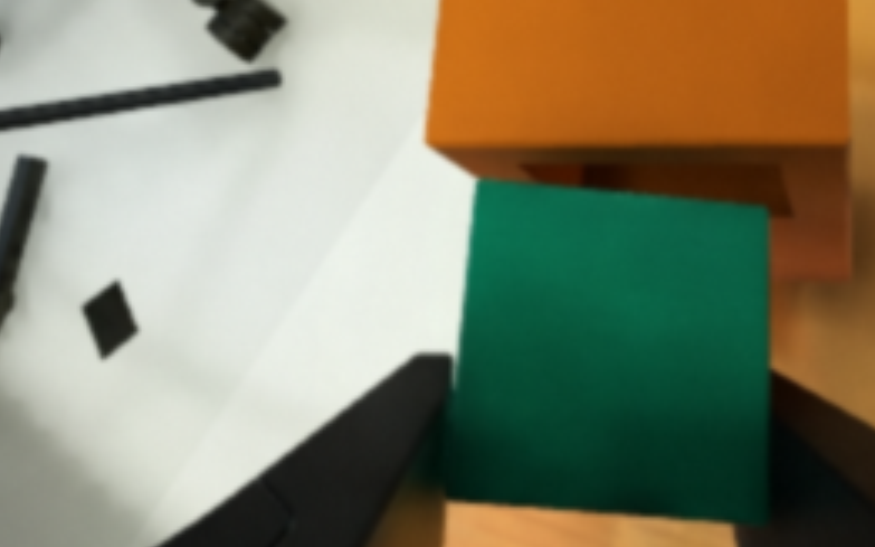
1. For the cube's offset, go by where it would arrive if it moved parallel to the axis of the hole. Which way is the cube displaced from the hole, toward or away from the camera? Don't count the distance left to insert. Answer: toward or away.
toward

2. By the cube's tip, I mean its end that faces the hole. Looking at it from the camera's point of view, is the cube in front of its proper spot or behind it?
front

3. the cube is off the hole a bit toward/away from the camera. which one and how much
toward, 15.9 mm

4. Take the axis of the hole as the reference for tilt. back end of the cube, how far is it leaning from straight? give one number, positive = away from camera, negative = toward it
-3°

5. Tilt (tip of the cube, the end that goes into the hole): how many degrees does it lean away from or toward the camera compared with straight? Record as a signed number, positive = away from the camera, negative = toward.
3°

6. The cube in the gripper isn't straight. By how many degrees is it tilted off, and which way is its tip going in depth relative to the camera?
3°, tip away from the camera

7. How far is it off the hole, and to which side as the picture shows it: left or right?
7.2 mm to the left
